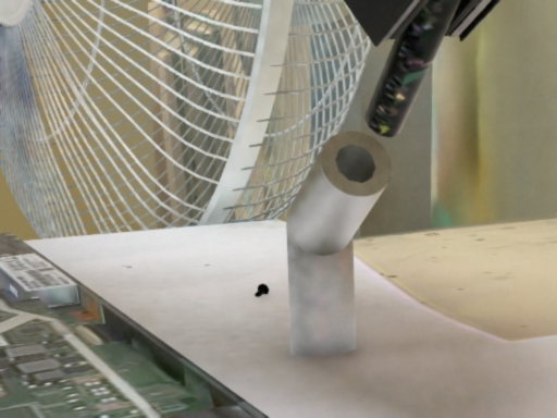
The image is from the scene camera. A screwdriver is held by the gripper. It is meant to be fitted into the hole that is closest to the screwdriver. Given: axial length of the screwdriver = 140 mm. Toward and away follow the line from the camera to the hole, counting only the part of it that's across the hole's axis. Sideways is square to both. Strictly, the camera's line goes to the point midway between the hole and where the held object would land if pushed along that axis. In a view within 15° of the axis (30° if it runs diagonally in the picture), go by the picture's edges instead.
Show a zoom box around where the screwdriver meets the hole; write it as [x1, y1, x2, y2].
[280, 10, 510, 240]
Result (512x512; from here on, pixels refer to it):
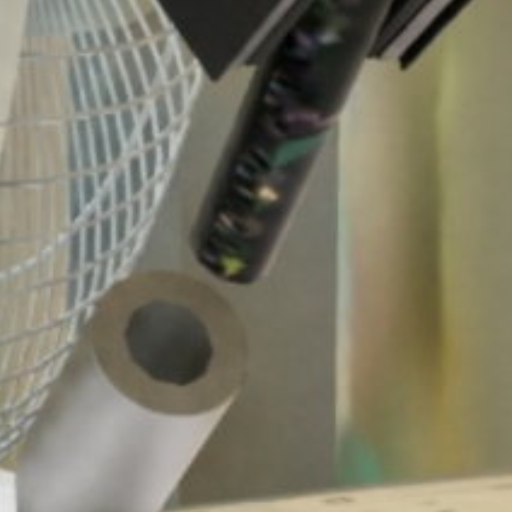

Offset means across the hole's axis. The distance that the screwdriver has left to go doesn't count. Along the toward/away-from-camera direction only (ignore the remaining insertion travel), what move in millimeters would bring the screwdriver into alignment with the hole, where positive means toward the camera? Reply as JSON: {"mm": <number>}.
{"mm": 0.6}

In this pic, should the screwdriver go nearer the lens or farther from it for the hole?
Nearer

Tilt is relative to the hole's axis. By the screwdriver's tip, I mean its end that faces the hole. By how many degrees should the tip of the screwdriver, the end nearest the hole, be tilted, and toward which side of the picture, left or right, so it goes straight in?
5° to the left

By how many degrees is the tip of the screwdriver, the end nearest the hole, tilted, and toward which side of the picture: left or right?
5° to the right

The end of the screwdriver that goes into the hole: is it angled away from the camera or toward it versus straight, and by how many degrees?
Toward the camera, 4°

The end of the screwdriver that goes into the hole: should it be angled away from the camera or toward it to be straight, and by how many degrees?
Away from the camera, 4°

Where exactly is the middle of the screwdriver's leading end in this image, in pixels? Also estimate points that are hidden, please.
(229, 249)

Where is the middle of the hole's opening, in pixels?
(170, 342)

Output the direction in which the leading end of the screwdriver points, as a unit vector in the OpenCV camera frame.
[-0.19, 0.52, 0.83]

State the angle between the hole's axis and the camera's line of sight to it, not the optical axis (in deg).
32°

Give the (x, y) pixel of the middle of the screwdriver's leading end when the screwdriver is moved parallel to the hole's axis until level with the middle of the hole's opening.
(175, 340)

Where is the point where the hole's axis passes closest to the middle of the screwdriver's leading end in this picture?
(225, 251)
